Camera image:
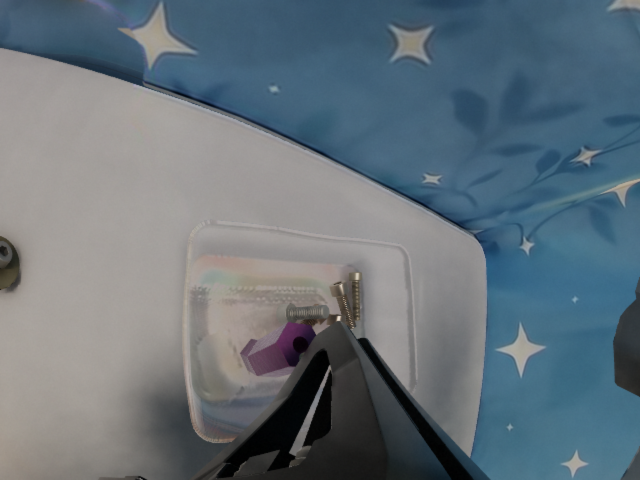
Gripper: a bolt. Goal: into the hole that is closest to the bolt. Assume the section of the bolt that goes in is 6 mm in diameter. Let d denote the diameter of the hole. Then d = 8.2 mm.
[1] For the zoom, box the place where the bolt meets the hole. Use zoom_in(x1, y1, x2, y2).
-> zoom_in(240, 320, 340, 420)
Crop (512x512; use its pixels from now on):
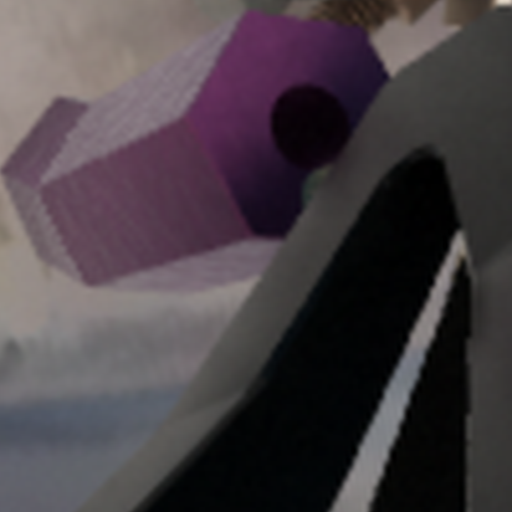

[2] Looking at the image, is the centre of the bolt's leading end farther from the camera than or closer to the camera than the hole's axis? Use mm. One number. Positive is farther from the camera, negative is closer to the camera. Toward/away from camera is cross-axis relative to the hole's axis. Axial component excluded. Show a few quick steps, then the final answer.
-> Leading end at (324, 201), hole at (310, 127)
Gap along the axis ≈ 2.6 mm
Pushed straight in, it lands at (310, 206)
Its miss has a component of 31.0 px closer to the camera
Scale that way ≈ 9.58 px/mm
Offset = 31.0 / 9.58 = 3.2 mm
Answer: -3.2

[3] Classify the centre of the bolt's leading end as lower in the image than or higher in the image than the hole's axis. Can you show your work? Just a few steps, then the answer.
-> Leading end at (324, 201), hole at (310, 127)
Gap along the axis ≈ 2.6 mm
Pushed straight in, it lands at (310, 206)
Its miss has a component of 73.8 px down in the image
Scale that way ≈ 11.06 px/mm
Offset = 73.8 / 11.06 = 6.7 mm
Answer: lower

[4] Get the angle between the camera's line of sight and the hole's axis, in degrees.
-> 32°

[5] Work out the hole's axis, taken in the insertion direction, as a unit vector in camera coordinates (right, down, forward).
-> [-0.53, 0.50, 0.69]

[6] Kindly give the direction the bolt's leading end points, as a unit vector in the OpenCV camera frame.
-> [-0.65, 0.46, 0.61]

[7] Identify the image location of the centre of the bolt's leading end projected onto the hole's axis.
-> (325, 121)
